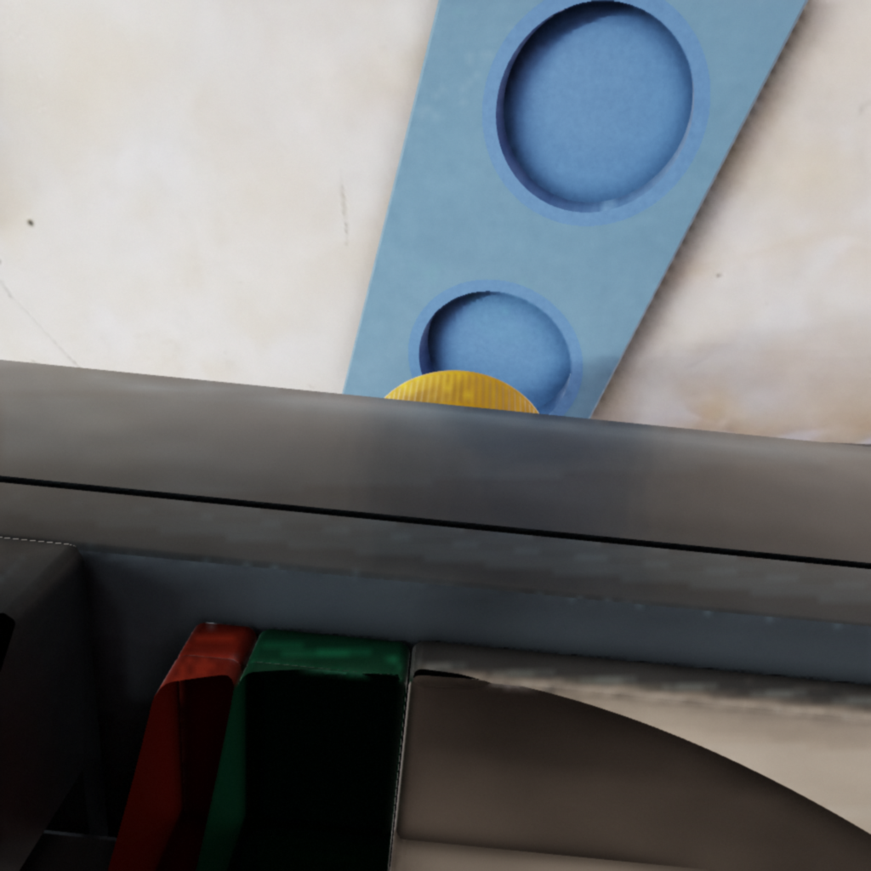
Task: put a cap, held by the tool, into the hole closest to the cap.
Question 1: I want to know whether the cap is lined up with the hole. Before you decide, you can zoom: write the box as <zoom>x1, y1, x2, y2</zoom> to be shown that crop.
<zoom>320, 80, 800, 560</zoom>
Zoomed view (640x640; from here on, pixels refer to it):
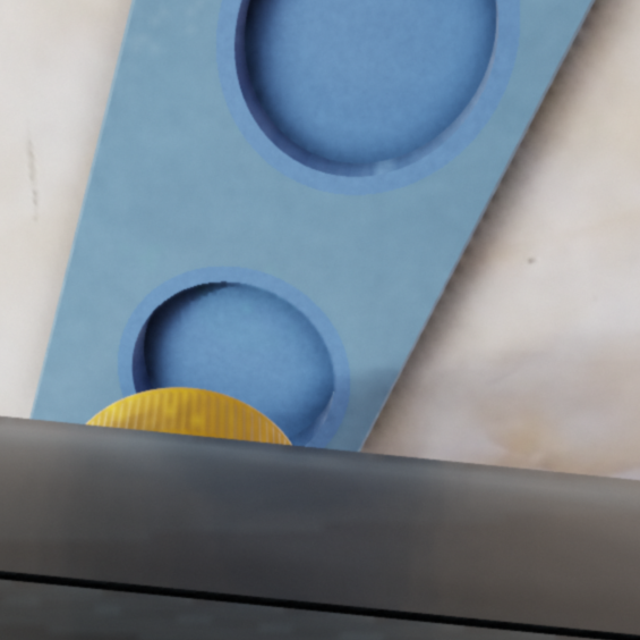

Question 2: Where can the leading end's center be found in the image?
[182, 498]

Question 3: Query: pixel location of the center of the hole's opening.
[230, 379]

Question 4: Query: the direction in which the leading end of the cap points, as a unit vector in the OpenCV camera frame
[0.08, -0.52, 0.85]

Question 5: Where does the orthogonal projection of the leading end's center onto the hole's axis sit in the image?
[171, 513]

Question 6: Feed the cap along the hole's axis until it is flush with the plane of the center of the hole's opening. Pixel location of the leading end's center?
[239, 366]

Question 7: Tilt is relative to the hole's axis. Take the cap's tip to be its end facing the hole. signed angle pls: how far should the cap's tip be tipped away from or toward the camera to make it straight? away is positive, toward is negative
-4.8°

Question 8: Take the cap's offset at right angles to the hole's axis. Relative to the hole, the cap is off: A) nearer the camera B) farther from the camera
A

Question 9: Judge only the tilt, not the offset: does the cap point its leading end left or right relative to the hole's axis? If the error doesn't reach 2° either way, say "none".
Left
